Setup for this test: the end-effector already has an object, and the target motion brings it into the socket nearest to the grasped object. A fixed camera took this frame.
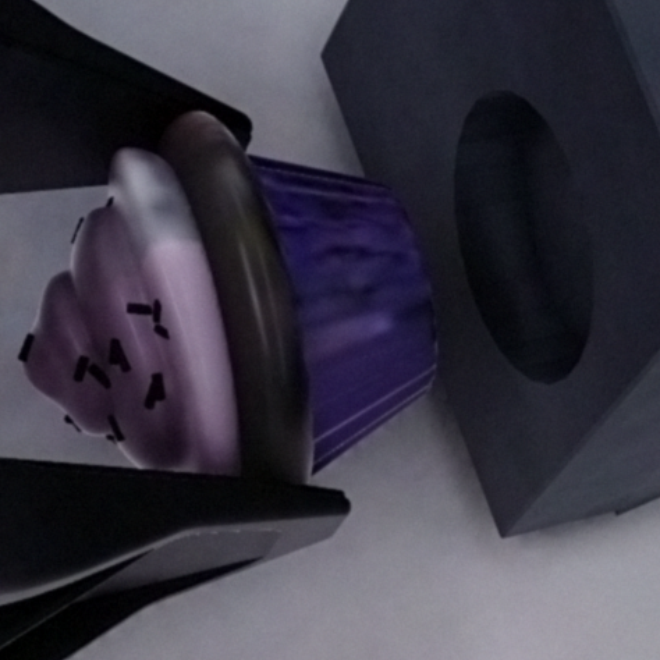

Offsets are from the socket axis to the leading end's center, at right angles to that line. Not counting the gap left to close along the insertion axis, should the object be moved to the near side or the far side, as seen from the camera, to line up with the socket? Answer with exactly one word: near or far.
far
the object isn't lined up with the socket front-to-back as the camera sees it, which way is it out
forward, toward the camera
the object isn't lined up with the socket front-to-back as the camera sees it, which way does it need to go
back, away from the camera
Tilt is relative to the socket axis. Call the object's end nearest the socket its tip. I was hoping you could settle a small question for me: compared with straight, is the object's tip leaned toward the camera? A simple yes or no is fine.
Yes
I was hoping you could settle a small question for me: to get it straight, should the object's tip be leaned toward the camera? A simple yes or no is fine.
No
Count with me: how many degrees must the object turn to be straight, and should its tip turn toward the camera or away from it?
10 degrees, away from the camera.
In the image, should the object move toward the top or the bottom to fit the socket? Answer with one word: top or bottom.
top
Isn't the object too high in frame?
No
